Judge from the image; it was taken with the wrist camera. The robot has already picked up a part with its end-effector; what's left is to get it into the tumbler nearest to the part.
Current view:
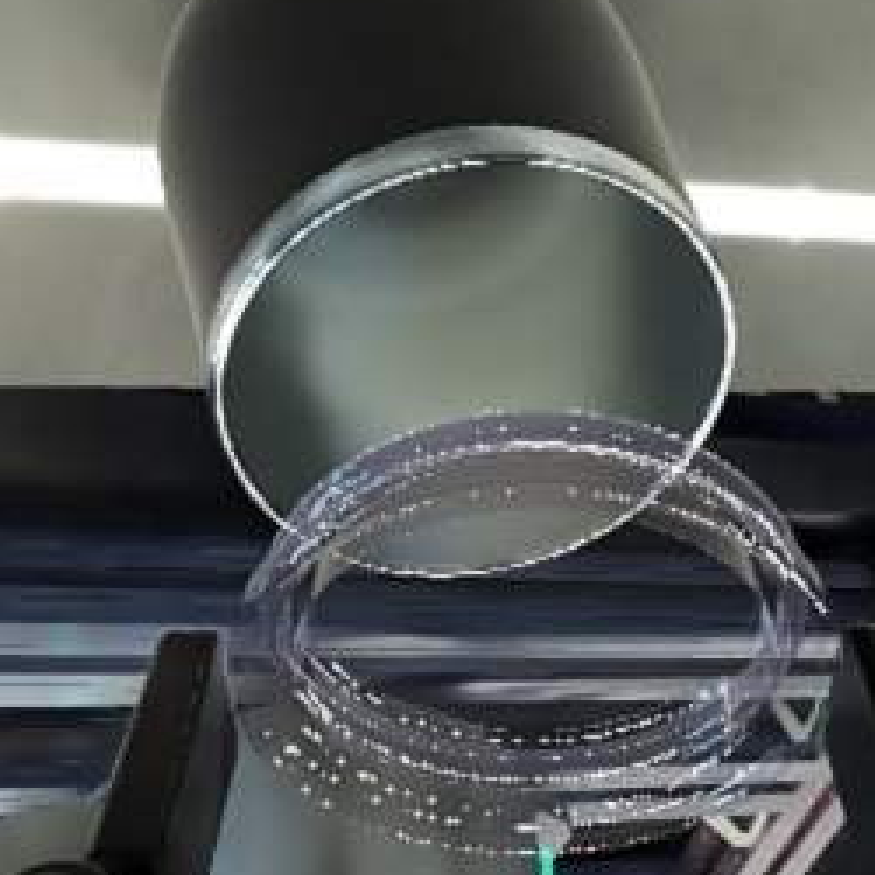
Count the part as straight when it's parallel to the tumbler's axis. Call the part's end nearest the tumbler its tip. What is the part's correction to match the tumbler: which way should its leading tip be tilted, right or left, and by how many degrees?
Left, 12 degrees
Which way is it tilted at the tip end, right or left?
right
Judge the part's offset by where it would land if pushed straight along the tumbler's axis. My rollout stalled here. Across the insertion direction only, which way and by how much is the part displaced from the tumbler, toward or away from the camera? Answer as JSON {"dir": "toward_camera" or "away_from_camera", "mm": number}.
{"dir": "away_from_camera", "mm": 8.8}
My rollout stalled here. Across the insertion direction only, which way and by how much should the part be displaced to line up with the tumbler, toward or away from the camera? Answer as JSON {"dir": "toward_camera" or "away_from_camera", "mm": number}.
{"dir": "toward_camera", "mm": 8.8}
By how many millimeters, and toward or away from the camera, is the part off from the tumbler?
8.8 mm away from the camera.
